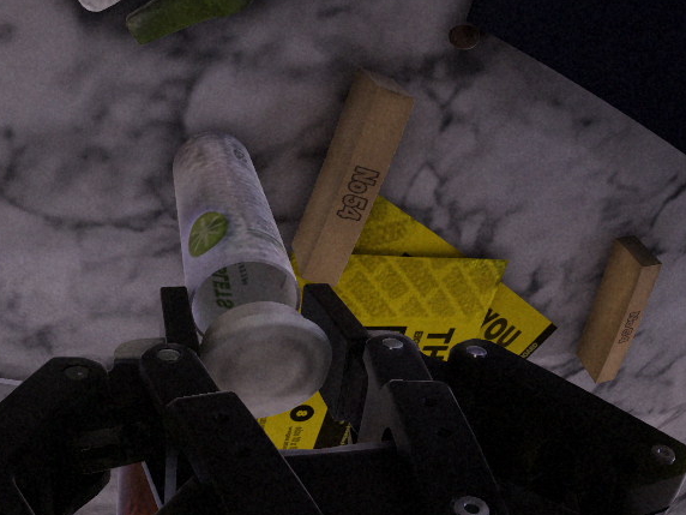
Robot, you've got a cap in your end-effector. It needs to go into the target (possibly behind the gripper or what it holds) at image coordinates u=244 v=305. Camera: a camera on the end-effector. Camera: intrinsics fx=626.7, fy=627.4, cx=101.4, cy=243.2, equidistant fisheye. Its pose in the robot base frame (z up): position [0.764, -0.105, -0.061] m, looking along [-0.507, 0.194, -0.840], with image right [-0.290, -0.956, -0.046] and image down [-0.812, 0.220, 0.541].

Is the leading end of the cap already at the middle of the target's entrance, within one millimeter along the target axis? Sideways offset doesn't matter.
No
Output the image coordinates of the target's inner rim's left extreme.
(192,317)
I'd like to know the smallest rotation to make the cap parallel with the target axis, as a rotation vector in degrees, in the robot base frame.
[-1, 4, 0]
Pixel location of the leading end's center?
(255,342)
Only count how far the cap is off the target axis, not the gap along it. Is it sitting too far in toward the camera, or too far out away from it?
Too far out away from it
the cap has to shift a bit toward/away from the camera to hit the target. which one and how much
toward, 3.3 mm
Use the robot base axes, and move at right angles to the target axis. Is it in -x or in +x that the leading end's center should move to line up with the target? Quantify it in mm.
+x, 3.3 mm
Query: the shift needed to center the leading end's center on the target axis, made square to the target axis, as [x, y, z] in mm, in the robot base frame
[3.3, 0.7, 0.0]
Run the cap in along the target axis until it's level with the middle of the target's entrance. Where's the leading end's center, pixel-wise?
(249,314)
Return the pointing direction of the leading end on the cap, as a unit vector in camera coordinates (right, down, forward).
[0.01, -0.59, 0.81]
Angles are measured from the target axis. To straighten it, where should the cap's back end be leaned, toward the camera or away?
It should be leaned toward the camera.
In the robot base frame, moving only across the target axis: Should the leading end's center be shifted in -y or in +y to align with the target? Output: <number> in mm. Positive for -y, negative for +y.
-0.7
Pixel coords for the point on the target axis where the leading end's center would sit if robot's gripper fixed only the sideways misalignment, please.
(250,333)
